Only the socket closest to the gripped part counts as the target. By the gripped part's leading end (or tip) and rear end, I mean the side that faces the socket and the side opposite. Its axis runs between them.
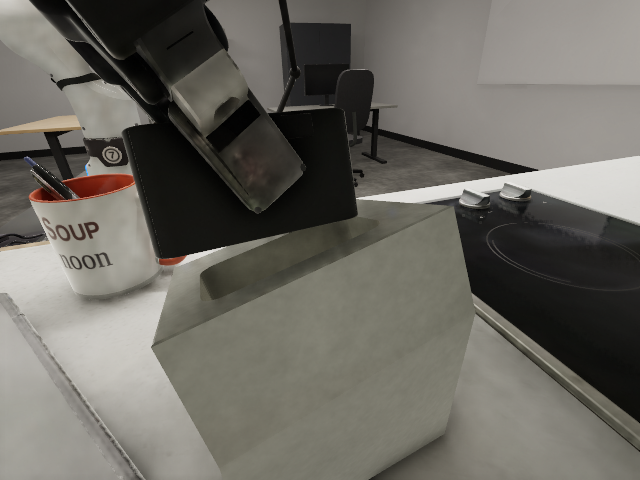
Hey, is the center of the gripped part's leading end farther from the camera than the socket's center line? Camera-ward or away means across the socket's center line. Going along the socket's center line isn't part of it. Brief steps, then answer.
Leading end at x=259, y=229, socket at x=285, y=248
Gap along the axis ≈ 12.6 mm
Pushed straight in, it lands at x=269, y=256
Its miss has a component of 1.8 px closer to the camera
Scale that way ≈ 0.62 px/mm
Offset = 1.8 / 0.62 = 2.9 mm
Answer: No
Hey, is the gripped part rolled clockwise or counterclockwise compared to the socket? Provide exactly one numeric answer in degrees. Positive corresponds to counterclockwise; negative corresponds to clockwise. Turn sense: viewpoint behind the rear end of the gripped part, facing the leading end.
+1
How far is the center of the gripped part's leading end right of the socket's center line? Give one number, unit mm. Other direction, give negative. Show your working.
Leading end at x=259, y=229, socket at x=285, y=248
Gap along the axis ≈ 12.6 mm
Pushed straight in, it lands at x=269, y=256
Its miss has a component of 17.8 px left
Scale that way ≈ 2.33 px/mm
Offset = 17.8 / 2.33 = 7.6 mm
Answer: -7.6
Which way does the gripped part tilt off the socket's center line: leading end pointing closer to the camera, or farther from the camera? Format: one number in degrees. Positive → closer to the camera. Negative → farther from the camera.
+2
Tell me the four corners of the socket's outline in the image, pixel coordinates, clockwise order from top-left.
x=199, y=270, x=337, y=212, x=388, y=222, x=200, y=307
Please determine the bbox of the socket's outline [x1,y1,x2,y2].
[199, 212, 388, 307]
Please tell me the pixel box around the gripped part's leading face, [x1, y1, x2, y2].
[152, 209, 366, 263]
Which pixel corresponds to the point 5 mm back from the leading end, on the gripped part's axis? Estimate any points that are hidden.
x=256, y=217
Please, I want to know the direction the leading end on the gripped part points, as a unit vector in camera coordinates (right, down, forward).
[0.16, 0.97, 0.21]
